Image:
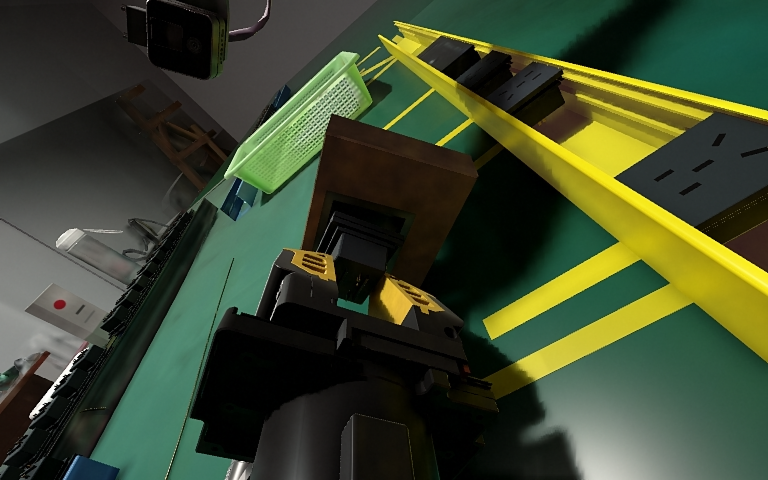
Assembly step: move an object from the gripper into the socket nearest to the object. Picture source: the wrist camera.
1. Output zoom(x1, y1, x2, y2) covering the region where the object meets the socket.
zoom(260, 170, 440, 350)
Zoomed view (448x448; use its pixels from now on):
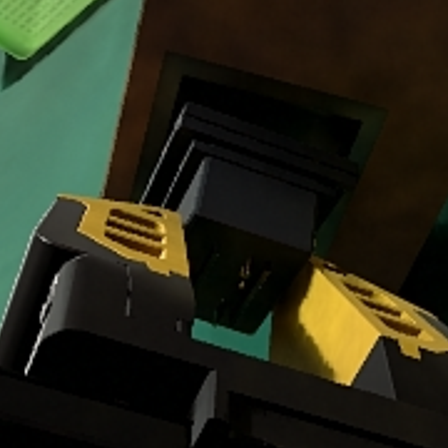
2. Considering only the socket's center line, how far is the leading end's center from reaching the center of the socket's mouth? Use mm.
9 mm
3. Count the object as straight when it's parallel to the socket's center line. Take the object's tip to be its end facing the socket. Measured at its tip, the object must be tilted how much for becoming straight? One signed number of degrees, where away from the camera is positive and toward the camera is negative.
+9°
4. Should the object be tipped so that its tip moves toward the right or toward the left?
Its tip should move toward the left.
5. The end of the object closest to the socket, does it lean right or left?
It leans right.
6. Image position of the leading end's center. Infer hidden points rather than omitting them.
(241, 189)
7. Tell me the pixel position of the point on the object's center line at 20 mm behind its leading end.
(230, 252)
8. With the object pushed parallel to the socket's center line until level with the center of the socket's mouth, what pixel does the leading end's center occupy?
(244, 166)
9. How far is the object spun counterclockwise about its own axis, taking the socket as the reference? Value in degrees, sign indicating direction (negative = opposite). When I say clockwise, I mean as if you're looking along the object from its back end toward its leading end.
-7
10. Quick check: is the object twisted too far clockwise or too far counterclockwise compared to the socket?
clockwise
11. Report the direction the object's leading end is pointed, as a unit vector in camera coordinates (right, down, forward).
[0.08, -0.73, 0.68]
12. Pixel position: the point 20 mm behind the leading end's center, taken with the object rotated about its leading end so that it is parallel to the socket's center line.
(235, 244)
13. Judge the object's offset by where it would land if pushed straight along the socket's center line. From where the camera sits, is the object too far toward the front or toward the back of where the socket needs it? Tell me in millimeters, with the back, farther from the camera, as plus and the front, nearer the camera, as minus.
-2 mm
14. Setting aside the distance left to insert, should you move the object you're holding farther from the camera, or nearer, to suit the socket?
Farther
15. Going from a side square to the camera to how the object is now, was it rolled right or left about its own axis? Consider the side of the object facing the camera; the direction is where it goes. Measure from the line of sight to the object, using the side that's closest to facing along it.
right
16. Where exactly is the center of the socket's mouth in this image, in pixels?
(249, 171)
